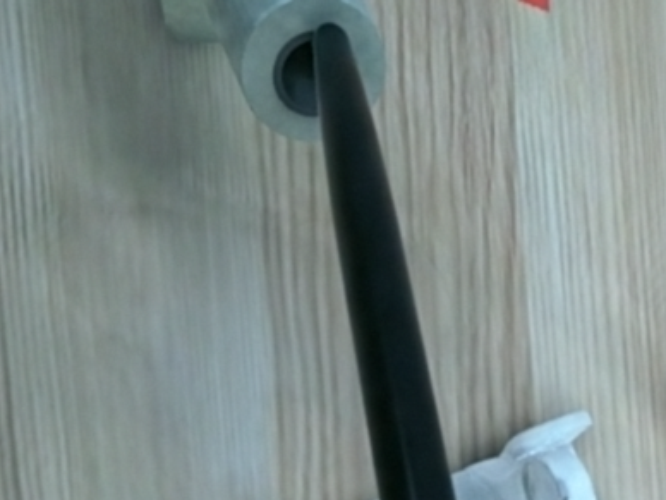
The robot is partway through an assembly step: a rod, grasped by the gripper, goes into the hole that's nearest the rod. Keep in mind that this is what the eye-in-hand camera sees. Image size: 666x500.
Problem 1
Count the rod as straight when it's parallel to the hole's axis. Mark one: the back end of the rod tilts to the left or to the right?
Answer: left
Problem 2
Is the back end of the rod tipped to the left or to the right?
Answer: left
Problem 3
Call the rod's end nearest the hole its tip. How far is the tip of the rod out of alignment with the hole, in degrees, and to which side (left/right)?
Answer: 9 degrees, right
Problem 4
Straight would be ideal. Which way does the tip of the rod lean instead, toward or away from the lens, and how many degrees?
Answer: Away from the lens, 16°
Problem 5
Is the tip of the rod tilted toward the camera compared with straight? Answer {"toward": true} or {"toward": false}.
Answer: {"toward": false}
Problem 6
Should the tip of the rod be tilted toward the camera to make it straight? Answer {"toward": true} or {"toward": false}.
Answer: {"toward": true}
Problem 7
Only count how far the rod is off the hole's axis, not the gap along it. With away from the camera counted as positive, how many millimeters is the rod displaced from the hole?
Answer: -6.4 mm
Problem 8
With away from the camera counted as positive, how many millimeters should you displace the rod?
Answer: 6.4 mm
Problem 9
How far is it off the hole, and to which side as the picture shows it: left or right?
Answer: 6.0 mm to the right
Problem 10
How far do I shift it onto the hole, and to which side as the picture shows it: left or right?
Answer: 6.0 mm to the left
